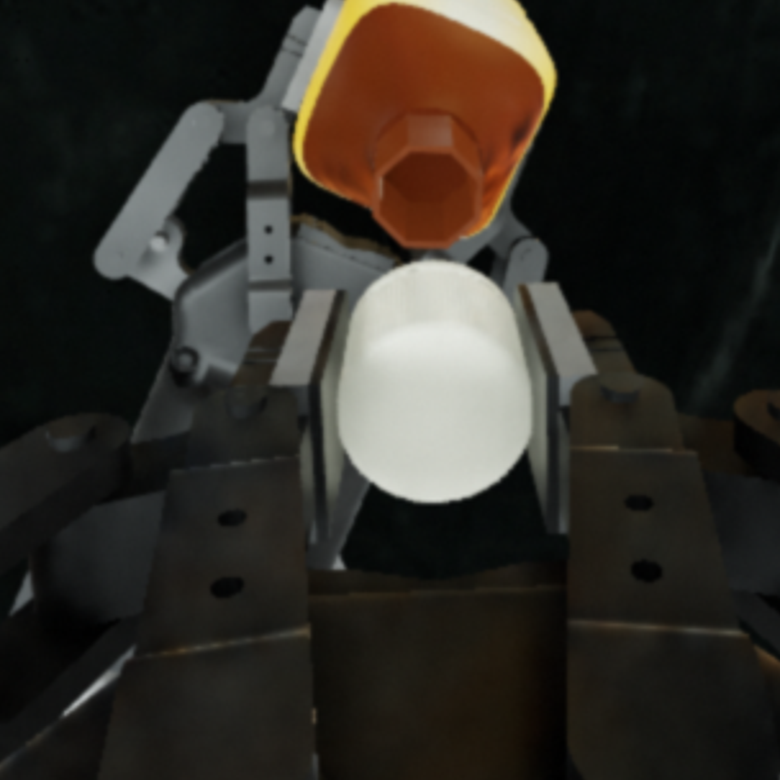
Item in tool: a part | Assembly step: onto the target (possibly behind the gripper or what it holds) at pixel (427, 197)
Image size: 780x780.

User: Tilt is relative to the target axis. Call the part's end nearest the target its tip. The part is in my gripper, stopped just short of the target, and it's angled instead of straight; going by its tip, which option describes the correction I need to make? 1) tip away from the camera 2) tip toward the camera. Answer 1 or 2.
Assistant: 2
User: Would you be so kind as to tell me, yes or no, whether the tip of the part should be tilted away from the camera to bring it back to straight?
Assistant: No
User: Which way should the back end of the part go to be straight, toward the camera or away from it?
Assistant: Away from the camera, by 5°.
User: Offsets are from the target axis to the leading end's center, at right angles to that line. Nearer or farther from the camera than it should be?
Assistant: farther
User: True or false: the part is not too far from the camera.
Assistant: False
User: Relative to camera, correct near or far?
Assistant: Near
